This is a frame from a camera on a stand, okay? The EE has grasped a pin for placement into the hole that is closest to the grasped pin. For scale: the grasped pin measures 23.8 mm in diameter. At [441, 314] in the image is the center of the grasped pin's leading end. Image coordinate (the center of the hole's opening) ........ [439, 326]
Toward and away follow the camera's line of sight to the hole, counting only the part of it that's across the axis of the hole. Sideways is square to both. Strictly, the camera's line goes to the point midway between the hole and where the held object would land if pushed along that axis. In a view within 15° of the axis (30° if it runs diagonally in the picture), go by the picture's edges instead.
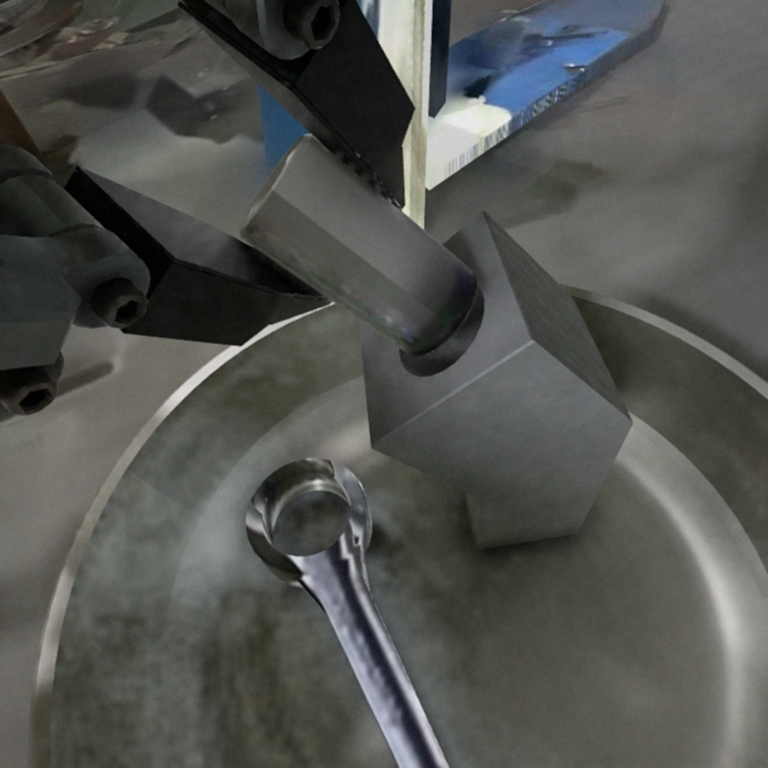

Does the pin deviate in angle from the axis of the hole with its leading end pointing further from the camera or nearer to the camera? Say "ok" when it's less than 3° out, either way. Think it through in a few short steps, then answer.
Leading end at [441, 314]
30 mm back along its center line: [338, 235]
If it were straight, that would be at [344, 242]
The difference has a component of 10.5 px further from the camera
At about 2.04 px/mm, that's 10.5 / 2.04 = 5.1 mm
Its back end leans asin(5.1 / 30) = 10° that way, so its leading end points nearer to the camera
=> Nearer
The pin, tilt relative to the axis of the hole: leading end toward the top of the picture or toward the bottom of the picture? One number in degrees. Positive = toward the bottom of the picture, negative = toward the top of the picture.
1
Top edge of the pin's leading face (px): [473, 271]
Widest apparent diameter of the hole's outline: 112 px
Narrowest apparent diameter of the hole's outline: 67 px
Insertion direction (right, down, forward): [0.70, 0.40, 0.59]
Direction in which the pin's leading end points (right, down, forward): [0.75, 0.49, 0.44]
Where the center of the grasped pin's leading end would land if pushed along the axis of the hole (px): [448, 319]
